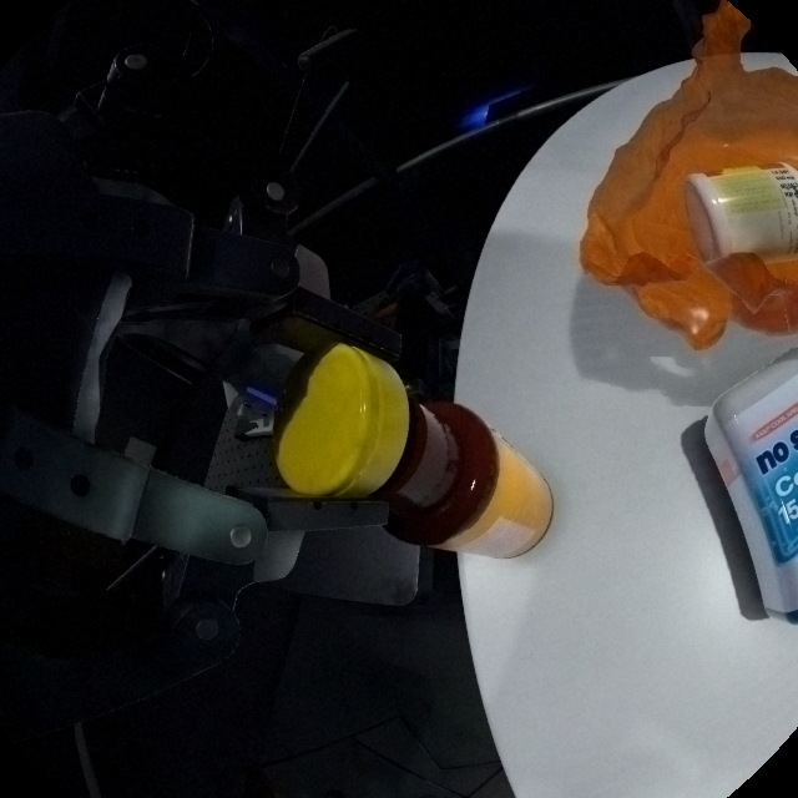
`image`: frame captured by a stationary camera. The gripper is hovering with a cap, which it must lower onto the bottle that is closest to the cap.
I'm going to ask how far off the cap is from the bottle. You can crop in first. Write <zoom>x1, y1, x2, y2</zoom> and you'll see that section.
<zoom>240, 290, 500, 550</zoom>
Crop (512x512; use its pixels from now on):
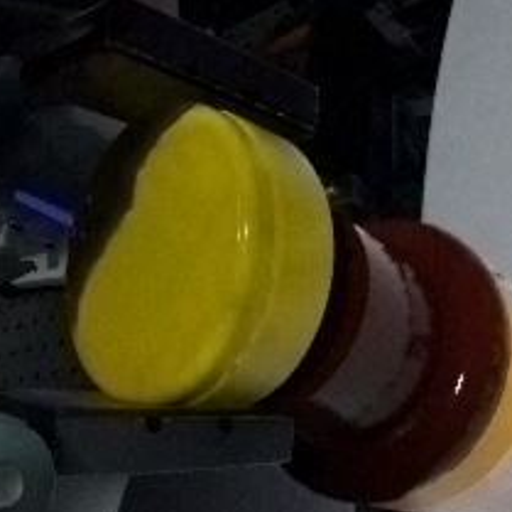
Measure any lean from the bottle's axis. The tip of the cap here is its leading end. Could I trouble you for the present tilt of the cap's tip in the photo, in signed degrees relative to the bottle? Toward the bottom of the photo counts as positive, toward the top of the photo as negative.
-13.0°
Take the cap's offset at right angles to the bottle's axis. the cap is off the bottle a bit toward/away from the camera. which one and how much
away, 4.3 mm
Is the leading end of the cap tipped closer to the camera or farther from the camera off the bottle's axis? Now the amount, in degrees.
3.8° farther
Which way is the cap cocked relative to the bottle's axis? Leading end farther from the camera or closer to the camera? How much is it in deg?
3.8° farther
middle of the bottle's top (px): (273, 305)
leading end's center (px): (222, 267)
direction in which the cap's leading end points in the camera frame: [0.64, 0.20, 0.74]
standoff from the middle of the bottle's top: 8.0 mm
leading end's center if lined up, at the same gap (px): (236, 285)
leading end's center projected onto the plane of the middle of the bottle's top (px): (260, 288)
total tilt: 13.5°
